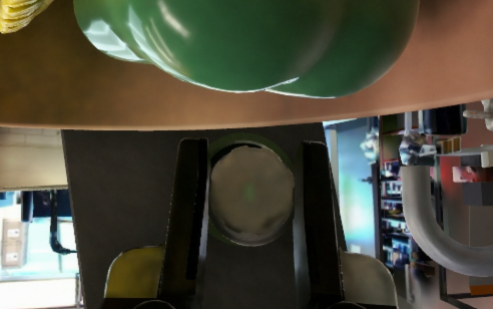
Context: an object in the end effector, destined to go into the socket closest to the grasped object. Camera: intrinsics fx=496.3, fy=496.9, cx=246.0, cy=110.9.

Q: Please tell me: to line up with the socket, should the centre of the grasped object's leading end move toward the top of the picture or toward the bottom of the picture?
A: up
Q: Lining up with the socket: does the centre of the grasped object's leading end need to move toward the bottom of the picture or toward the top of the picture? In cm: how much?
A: 0.20 cm up
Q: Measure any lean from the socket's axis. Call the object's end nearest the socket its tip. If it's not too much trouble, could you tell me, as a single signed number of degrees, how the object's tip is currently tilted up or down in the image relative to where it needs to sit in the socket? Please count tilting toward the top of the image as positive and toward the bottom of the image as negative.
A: -6°
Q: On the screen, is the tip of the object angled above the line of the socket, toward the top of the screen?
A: No
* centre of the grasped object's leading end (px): (251, 197)
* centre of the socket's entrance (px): (243, 188)
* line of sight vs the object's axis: 3°
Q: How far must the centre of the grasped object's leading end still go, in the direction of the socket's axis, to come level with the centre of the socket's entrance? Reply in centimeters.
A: Hard to tell when looking along the axis: probably 0.60 to 2.20 cm. A look from the side would settle it.
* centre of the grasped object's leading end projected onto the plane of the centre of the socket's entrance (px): (250, 195)
